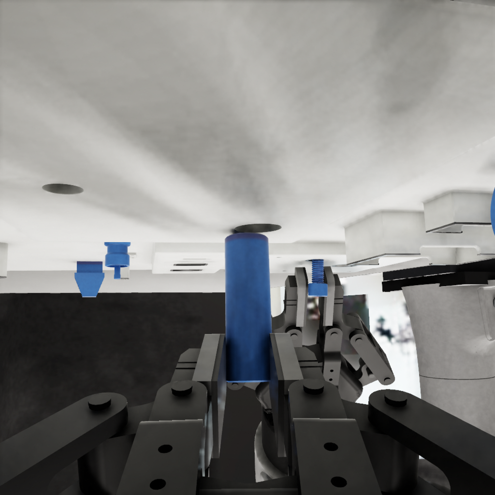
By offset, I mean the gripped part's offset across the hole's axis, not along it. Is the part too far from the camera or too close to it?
Too far from the camera, by 3 mm.

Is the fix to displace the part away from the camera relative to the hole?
No

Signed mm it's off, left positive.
4 mm

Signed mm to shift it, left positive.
-4 mm

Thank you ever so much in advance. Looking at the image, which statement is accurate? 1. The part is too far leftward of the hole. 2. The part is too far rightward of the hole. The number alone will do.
1

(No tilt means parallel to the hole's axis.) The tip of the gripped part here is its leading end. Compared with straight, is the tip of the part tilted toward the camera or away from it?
The tip is tilted 6° away from the camera.

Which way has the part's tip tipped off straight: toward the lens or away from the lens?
Away from the lens, by 6°.
